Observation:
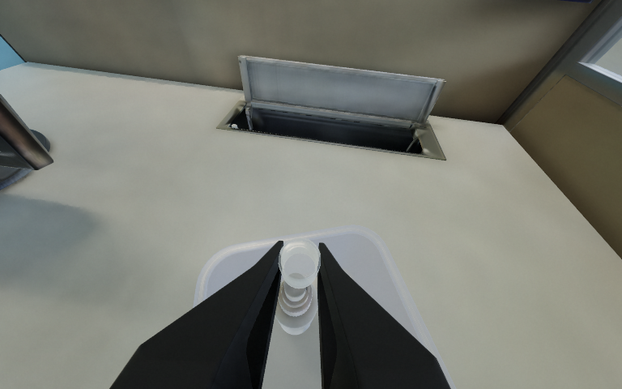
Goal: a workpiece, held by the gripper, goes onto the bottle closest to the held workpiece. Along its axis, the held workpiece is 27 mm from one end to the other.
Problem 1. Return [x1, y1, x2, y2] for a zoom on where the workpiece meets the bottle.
[260, 250, 360, 350]
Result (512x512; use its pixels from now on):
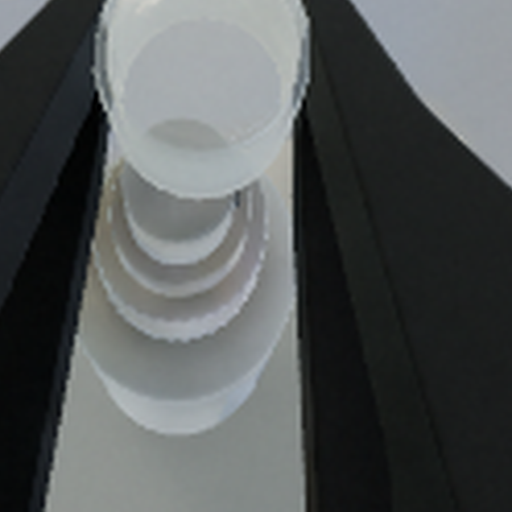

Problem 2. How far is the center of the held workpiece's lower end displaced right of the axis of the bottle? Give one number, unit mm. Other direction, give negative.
2.5

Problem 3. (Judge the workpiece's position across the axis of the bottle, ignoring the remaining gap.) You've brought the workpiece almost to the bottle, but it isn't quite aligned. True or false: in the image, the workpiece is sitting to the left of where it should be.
False

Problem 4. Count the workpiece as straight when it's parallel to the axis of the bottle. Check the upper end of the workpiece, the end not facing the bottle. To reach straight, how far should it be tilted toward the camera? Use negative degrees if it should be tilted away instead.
-7°

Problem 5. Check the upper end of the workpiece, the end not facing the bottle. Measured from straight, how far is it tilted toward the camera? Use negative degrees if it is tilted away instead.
7°

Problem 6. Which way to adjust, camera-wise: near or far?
Near.

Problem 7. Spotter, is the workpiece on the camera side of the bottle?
No

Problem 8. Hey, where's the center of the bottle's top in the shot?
(179, 175)

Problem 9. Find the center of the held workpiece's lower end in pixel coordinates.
(202, 100)

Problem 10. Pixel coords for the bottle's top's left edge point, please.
(120, 176)

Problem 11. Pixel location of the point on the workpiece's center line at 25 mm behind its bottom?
(203, 46)

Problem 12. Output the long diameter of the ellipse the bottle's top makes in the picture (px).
126 px

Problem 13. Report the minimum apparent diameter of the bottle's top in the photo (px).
116 px

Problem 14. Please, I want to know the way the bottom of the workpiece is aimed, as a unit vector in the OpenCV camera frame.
[-0.05, 0.54, 0.84]

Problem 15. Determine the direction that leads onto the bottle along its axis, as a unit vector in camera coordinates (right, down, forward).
[-0.06, 0.63, 0.77]

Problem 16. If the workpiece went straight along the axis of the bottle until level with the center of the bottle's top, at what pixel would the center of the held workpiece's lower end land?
(202, 106)

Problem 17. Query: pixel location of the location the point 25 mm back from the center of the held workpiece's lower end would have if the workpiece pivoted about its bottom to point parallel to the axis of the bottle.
(205, 17)
